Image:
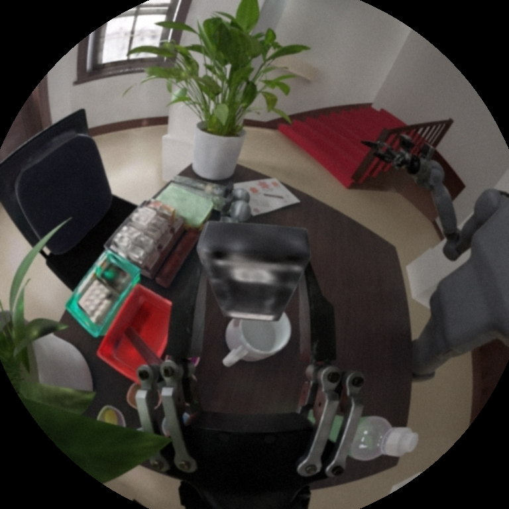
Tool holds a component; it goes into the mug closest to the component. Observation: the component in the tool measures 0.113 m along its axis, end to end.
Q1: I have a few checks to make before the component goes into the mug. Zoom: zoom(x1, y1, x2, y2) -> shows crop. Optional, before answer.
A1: zoom(110, 180, 370, 440)
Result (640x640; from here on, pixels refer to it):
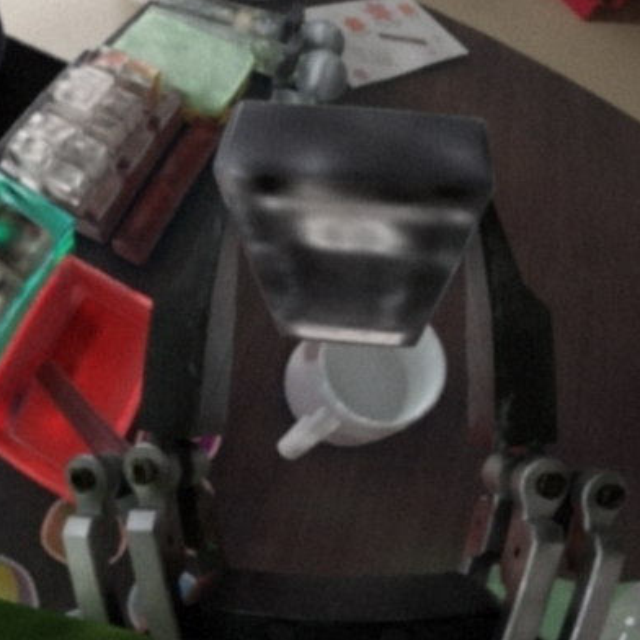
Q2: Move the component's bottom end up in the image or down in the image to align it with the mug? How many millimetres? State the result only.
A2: 8.6 mm up
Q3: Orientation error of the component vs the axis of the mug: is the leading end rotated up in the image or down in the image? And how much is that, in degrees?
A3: 1 degree down
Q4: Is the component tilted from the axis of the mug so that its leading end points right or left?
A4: right
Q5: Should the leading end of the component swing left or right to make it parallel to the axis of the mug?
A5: left
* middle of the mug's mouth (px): (385, 361)
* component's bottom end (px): (350, 325)
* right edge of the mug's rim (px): (441, 363)
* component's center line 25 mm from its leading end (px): (351, 303)
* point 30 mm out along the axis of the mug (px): (403, 350)
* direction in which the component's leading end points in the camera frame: [-0.02, 0.58, 0.82]
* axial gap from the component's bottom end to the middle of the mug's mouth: 95.2 mm
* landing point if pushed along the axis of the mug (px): (304, 370)
